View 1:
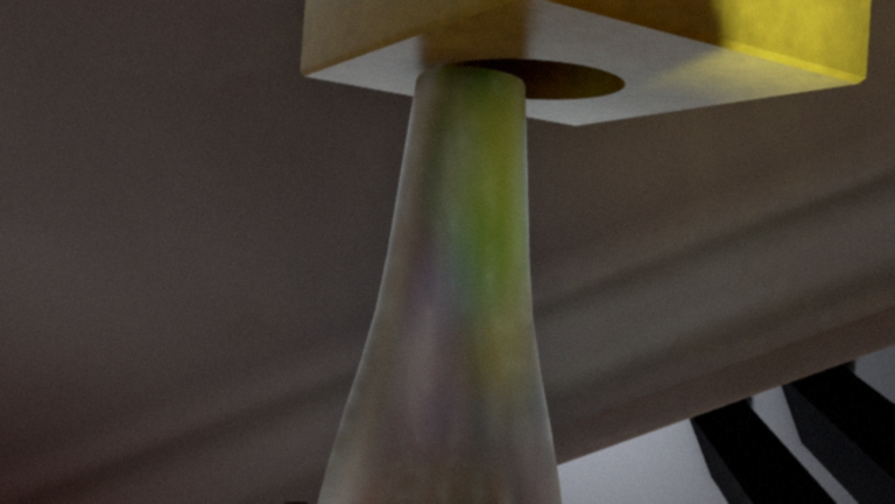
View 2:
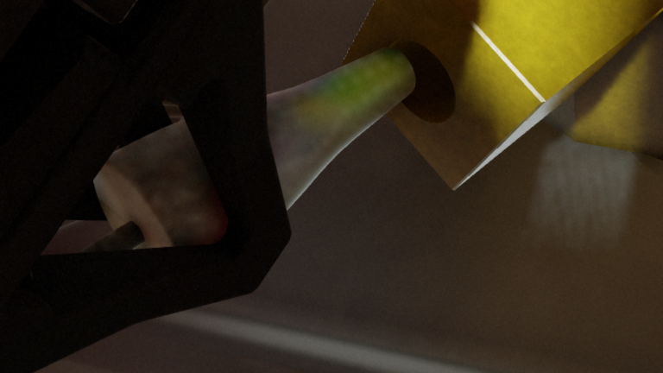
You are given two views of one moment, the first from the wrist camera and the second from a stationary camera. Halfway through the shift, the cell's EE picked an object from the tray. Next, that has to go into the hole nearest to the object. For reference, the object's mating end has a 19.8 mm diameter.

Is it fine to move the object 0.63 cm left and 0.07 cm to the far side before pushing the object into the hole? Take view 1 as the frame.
No. That move goes the wrong way. Swing the object's back end 3 deg to the far side, pivoting on its leading end. Move the object 0.63 cm right and 0.07 cm to the far side. Then slide it straight in.
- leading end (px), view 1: (471, 80)
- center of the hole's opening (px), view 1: (528, 81)
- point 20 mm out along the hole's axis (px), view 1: (516, 263)
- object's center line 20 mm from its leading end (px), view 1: (458, 263)
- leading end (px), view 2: (396, 70)
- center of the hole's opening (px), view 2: (419, 82)
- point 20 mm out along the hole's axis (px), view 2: (354, 127)
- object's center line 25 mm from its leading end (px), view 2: (314, 121)
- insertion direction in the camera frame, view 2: [0.72, -0.53, 0.44]
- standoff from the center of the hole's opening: 0.05 cm
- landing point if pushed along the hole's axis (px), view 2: (398, 69)
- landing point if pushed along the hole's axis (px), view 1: (471, 76)
